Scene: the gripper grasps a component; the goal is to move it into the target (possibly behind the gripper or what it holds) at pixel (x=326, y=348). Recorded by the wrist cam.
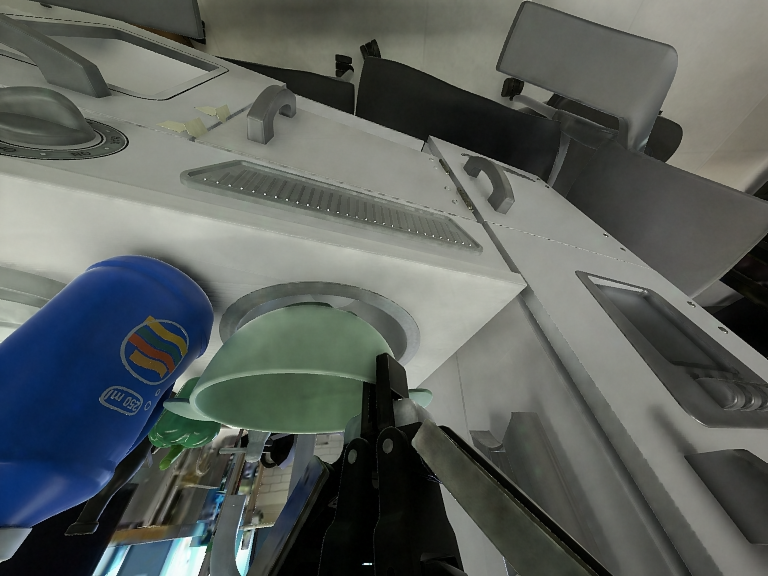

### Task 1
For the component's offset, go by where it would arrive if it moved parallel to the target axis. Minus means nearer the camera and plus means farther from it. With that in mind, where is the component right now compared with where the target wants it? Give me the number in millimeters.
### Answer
-31 mm
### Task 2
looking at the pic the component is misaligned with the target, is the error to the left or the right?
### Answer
to the left
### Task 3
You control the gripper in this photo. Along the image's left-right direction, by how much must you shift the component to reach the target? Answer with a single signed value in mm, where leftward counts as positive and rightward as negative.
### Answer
-7 mm
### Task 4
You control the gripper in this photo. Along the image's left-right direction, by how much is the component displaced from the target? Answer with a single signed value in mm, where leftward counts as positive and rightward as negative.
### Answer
+7 mm
